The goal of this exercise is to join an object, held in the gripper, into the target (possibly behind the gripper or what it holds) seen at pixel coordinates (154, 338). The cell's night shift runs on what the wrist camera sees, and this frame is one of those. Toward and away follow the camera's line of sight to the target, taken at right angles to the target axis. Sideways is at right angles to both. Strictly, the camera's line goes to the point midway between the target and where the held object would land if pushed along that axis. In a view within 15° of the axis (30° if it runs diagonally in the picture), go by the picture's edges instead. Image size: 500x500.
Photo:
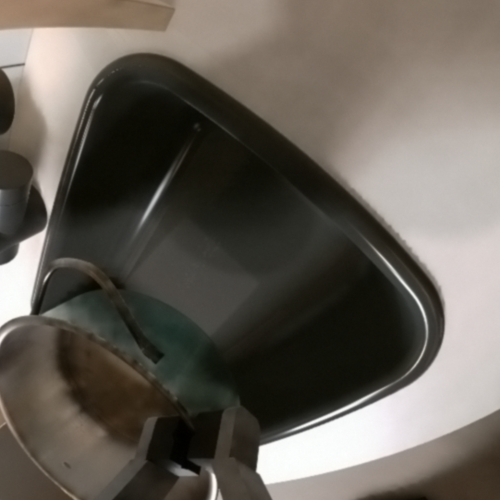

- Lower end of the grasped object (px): (142, 380)
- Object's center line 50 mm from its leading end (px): (84, 440)
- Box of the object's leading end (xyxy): [70, 295, 232, 447]
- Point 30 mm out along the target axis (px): (118, 373)
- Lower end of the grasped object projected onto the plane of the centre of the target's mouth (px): (162, 358)
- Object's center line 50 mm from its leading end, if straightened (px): (77, 447)

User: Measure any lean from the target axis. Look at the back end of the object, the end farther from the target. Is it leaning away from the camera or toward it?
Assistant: Toward it

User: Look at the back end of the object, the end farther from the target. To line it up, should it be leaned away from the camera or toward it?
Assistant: Away

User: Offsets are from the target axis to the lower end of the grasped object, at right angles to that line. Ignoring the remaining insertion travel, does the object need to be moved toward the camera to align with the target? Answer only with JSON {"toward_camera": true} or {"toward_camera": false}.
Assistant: {"toward_camera": true}
